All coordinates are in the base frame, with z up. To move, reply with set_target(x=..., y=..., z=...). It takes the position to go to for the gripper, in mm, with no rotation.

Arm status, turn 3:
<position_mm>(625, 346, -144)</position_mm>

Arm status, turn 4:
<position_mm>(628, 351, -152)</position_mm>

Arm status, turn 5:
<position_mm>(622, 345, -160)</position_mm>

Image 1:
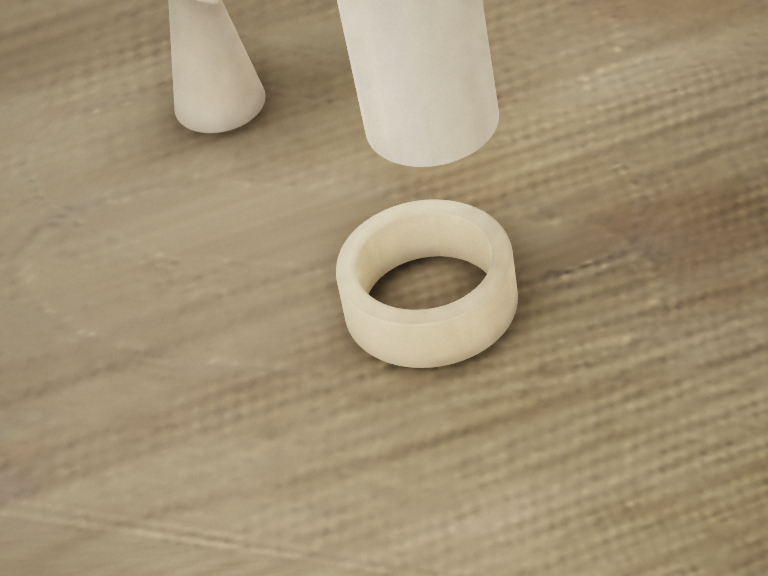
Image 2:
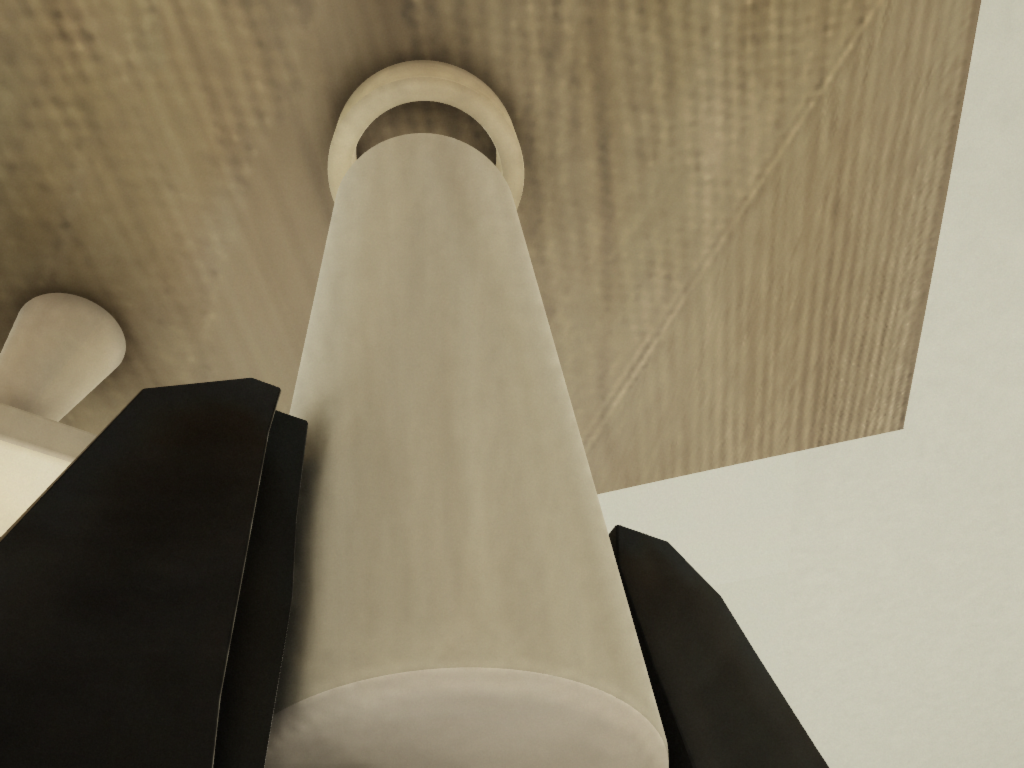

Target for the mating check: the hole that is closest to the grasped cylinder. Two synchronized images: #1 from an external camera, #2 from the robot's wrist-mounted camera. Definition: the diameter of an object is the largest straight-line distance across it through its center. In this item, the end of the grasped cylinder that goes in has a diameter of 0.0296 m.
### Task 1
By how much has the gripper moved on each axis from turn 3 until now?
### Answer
(-3, -1, -16)
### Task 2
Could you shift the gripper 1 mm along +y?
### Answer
set_target(x=622, y=346, z=-160)
